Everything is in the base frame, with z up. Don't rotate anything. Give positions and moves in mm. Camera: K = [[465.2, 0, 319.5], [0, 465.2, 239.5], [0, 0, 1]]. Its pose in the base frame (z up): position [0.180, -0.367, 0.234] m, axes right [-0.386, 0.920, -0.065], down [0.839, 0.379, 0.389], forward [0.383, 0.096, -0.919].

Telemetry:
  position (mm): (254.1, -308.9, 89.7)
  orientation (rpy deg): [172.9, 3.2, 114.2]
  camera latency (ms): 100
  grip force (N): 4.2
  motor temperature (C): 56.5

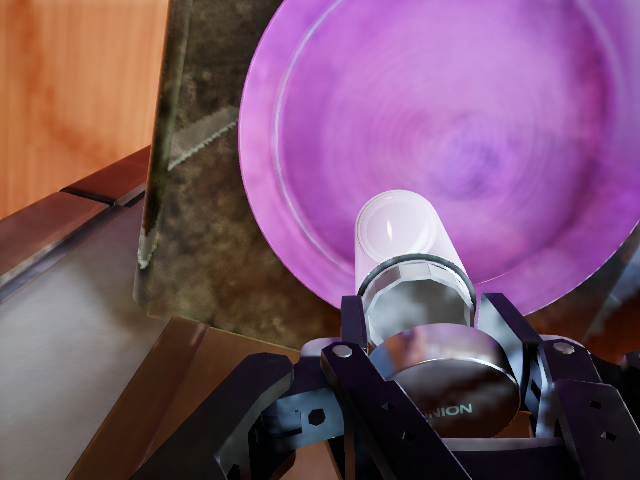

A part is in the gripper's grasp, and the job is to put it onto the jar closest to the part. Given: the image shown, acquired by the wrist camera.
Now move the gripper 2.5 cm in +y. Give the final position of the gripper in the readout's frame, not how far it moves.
(254.1, -283.9, 89.7)

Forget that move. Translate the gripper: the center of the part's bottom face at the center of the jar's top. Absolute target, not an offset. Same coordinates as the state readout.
(251.0, -312.1, 68.6)

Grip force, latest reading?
4.2 N
